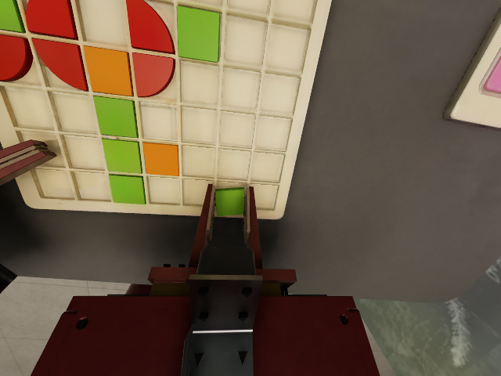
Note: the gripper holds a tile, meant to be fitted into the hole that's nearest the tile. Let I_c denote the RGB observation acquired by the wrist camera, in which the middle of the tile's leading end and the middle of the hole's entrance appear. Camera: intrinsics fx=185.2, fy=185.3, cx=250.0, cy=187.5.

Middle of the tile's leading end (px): (230, 200)
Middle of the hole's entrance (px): (230, 195)
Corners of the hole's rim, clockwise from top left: (216, 180), (247, 183), (243, 209), (215, 207)
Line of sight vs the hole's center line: 27°
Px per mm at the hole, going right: 1.1
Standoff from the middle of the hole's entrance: 0.07 cm
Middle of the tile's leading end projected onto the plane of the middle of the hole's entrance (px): (230, 200)
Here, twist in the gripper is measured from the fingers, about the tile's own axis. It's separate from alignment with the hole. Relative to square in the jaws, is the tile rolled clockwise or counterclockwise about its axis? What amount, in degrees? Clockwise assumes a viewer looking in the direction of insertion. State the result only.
Counterclockwise, 8°
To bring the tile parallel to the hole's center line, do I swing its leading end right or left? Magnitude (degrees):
0°
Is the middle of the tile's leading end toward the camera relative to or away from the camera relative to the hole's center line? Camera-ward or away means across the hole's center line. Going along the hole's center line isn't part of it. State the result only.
Away
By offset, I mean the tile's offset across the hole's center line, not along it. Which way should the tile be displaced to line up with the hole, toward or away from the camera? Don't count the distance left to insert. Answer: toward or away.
toward
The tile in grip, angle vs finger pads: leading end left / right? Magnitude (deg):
Unclear from this view: somewhere between 41° left and 6° right. A closer look or another angle would help.
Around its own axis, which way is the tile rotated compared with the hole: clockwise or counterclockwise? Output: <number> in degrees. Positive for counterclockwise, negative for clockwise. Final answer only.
9
